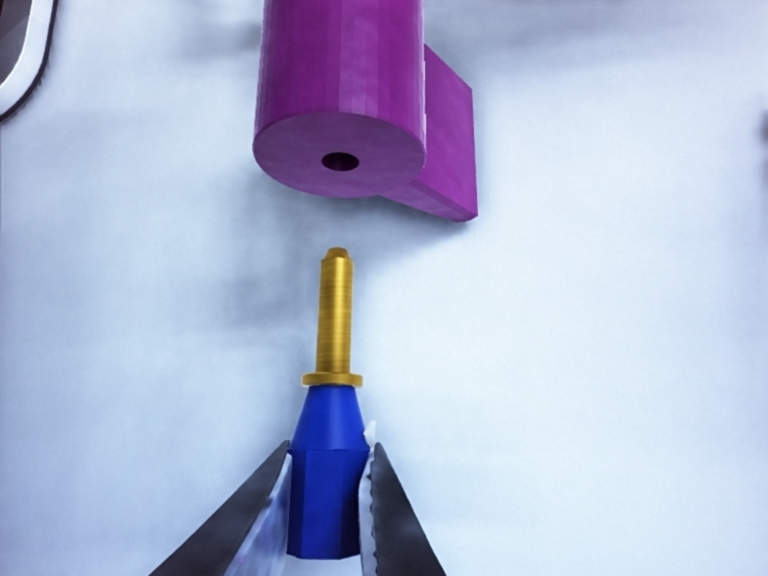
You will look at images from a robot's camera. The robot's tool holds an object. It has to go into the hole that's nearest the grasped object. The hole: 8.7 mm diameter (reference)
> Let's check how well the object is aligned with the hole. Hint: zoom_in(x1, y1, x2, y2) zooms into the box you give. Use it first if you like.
zoom_in(120, 120, 460, 460)
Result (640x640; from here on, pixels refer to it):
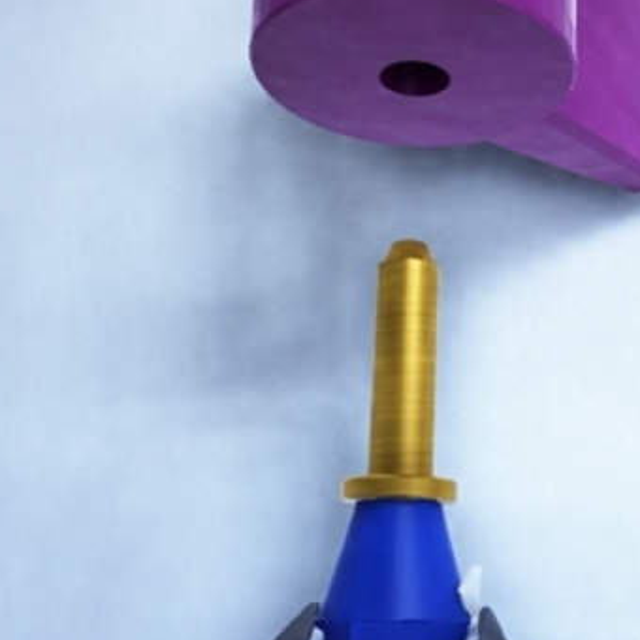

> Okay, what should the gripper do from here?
Move the object 12.0 mm towards the camera. Then push it straight in.
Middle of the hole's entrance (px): (414, 79)
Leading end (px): (409, 244)
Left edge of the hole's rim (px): (379, 77)
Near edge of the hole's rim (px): (415, 60)
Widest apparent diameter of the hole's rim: 71 px
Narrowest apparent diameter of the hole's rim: 35 px
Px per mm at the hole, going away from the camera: 4.1
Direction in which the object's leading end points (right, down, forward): [0.01, -0.96, 0.27]
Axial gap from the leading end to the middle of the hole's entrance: 17.2 mm
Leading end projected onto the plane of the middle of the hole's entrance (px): (413, 123)
